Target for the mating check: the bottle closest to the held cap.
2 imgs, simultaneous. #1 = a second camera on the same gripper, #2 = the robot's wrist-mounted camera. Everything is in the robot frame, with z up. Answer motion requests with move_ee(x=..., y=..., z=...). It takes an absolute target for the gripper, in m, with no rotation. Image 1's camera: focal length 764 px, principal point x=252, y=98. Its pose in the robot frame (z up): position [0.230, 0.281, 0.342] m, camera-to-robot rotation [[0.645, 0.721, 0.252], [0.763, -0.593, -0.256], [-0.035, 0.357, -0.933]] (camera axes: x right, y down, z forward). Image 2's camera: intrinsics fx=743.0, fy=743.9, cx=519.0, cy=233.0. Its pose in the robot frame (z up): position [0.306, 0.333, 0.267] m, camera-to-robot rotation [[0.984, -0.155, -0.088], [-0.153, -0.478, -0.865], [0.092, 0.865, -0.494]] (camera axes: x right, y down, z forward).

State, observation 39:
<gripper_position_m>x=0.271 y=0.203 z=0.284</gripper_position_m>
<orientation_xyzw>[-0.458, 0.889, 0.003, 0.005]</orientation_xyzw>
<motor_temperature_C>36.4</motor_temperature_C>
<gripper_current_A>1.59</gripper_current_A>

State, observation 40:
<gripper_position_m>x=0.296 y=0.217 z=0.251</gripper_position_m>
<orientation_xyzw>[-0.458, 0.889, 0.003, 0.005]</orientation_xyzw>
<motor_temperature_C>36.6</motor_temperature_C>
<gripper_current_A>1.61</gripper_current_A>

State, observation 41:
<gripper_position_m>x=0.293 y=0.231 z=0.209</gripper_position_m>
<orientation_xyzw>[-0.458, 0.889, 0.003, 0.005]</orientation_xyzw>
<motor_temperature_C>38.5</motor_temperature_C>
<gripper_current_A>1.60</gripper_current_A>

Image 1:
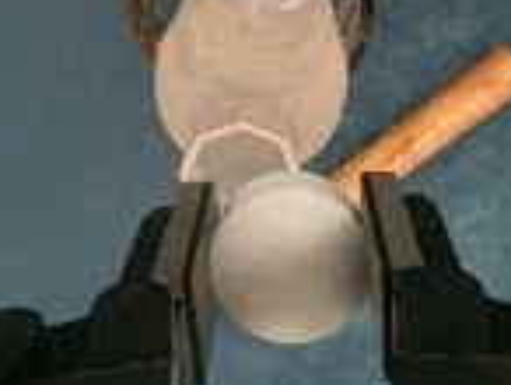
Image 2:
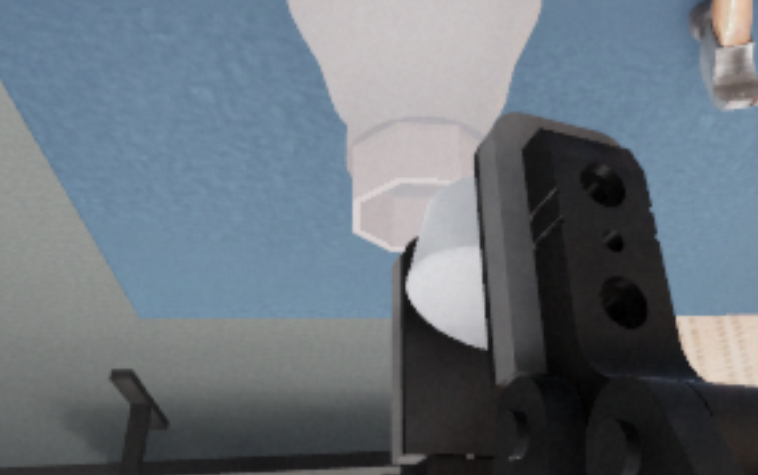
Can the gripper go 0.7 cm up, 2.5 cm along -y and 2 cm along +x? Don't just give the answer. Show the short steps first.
Now at x=0.293 y=0.231 z=0.209
Move by x=0.020 y=-0.025 z=0.007
x: 0.293 + 0.020 = 0.313
y: 0.231 - 0.025 = 0.206
z: 0.209 + 0.007 = 0.216
Final answer: move_ee(x=0.313, y=0.206, z=0.216)
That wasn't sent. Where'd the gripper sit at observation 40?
x=0.296 y=0.217 z=0.251
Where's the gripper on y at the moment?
0.231 m
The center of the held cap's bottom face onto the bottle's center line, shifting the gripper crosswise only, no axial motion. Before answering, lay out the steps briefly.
Now at x=0.293 y=0.231 z=0.209
Move by x=-0.016 y=-0.001 z=0.000
x: 0.293 - 0.016 = 0.277
y: 0.231 - 0.001 = 0.230
z: 0.209 + 0.000 = 0.209
Final answer: move_ee(x=0.277, y=0.230, z=0.209)
